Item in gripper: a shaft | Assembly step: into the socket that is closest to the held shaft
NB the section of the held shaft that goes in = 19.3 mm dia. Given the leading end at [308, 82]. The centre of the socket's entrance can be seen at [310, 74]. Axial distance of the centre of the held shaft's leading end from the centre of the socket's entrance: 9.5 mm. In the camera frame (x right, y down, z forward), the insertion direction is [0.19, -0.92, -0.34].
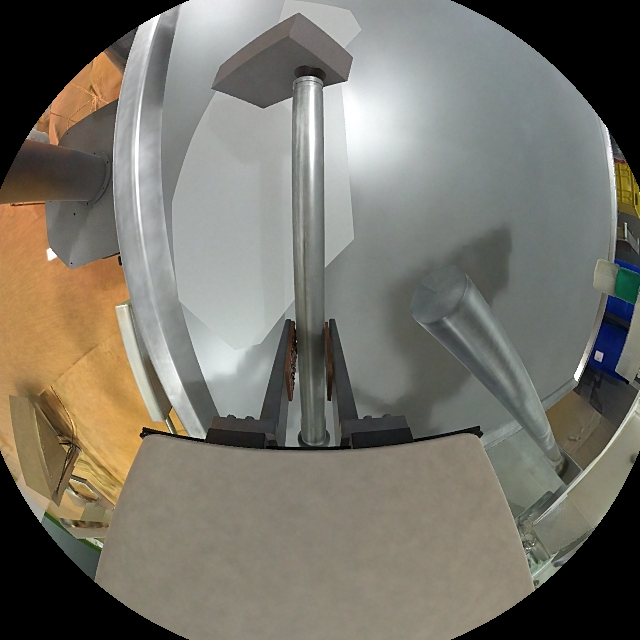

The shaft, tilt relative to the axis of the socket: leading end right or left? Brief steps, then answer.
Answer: Leading end at [308, 82]
50 mm back along its center line: [307, 145]
If it were straight, that would be at [291, 144]
The difference has a component of 16.0 px right
At about 1.65 px/mm, that's 16.0 / 1.65 = 9.7 mm
Its back end leans asin(9.7 / 50) = 11° that way, so its leading end points left
So: left

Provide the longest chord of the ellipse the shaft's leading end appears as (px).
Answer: 30

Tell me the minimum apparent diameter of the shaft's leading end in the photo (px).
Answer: 15

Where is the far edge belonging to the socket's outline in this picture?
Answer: [307, 82]

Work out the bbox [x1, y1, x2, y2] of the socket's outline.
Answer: [293, 65, 326, 82]

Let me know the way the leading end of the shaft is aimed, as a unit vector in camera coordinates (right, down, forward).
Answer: [-0.01, -0.93, -0.36]

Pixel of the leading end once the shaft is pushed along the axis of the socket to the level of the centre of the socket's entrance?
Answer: [310, 73]

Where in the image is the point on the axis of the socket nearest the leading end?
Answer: [307, 84]

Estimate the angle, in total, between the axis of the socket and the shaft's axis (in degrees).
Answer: 11
